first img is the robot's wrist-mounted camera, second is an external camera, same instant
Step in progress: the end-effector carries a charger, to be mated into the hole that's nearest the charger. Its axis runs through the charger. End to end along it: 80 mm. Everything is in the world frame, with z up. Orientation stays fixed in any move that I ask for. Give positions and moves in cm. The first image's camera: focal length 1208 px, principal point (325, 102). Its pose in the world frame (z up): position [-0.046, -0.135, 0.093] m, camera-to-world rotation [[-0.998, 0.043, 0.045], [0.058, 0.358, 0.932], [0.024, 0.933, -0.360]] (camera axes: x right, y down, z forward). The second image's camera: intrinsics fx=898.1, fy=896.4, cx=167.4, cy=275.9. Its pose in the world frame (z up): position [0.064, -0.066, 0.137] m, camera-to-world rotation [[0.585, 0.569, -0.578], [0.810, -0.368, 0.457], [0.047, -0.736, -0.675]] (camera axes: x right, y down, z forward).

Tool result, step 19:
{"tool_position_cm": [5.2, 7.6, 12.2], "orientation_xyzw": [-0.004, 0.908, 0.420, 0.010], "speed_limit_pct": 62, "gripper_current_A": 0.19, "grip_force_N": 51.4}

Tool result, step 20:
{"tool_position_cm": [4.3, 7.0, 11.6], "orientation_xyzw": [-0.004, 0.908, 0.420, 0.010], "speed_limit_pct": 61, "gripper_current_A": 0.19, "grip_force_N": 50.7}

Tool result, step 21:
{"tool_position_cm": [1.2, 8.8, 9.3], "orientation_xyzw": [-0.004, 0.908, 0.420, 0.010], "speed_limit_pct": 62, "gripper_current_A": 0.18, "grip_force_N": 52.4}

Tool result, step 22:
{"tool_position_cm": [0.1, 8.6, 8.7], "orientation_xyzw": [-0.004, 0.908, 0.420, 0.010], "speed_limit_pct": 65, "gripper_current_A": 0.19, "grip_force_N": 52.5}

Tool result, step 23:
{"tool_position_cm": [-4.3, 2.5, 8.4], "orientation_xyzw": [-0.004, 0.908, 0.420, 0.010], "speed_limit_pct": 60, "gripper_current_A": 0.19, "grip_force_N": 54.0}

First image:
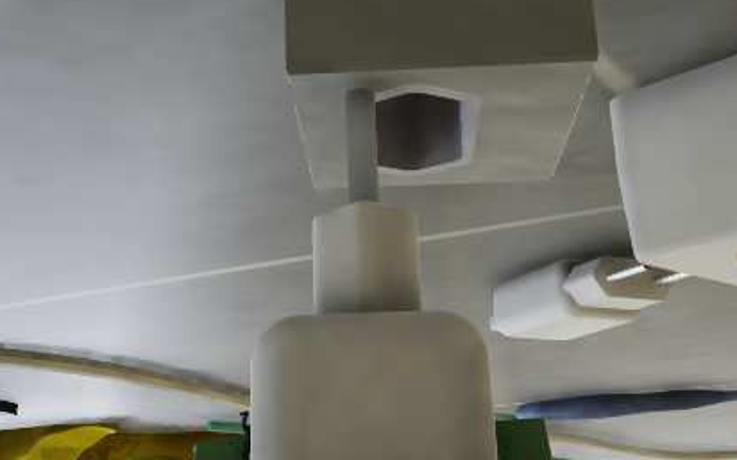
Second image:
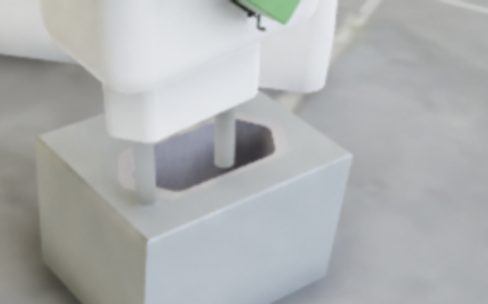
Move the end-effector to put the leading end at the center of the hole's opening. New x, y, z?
[-5.0, 3.5, 8.2]
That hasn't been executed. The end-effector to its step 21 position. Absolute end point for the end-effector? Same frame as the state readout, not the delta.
[1.2, 8.8, 9.3]
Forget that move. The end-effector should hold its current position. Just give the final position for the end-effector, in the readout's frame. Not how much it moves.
[-4.3, 2.5, 8.4]
